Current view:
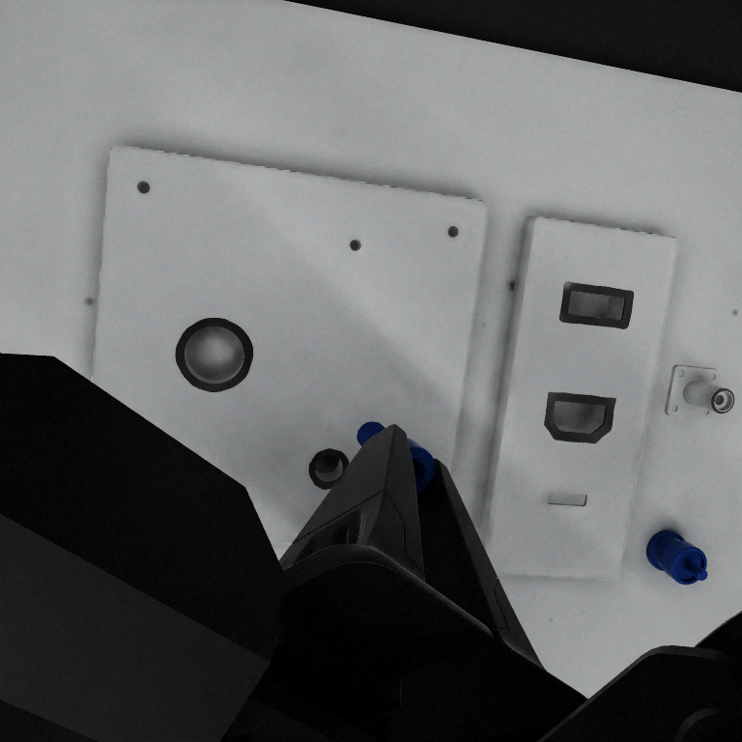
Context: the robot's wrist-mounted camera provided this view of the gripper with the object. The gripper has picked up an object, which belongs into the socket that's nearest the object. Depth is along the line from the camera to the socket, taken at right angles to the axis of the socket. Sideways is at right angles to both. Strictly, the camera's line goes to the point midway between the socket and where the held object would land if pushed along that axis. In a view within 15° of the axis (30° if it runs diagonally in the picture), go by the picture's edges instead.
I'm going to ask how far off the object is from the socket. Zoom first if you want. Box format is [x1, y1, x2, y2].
[270, 330, 490, 550]
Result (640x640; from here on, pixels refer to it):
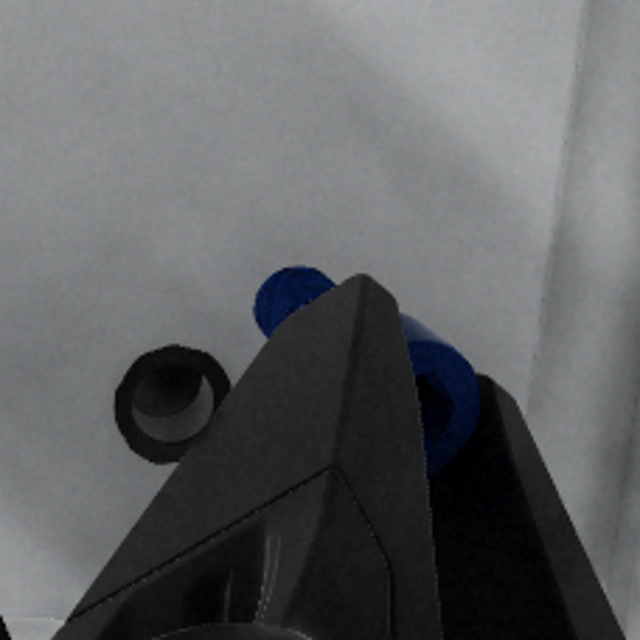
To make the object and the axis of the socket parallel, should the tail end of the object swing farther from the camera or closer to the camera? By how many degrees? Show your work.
Leading end at x=293, y=303
10 mm back along its center line: x=332, y=338
If it were straight, that would be at x=312, y=329
The difference has a component of 19.0 px farther from the camera
At about 10.32 px/mm, that's 19.0 / 10.32 = 1.8 mm
Its tail end leans asin(1.8 / 10) = 10° that way, so its leading end points closer to the camera
Final answer: closer, 10 degrees
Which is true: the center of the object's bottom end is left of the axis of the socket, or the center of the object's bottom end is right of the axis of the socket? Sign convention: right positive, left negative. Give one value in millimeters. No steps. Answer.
15.6
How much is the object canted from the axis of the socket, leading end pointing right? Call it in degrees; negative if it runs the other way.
-7
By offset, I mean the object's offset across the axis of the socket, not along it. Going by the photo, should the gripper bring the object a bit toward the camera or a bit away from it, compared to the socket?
A bit away from the camera, 8.5 mm.
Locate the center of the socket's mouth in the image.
x=173, y=404
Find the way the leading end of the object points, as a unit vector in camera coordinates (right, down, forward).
[-0.37, -0.24, 0.90]
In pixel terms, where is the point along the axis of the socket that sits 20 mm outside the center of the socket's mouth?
x=198, y=463
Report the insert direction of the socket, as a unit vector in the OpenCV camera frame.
[-0.18, -0.15, 0.97]
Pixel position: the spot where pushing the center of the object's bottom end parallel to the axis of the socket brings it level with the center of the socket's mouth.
x=262, y=262
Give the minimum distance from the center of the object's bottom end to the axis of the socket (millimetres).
17.8 mm
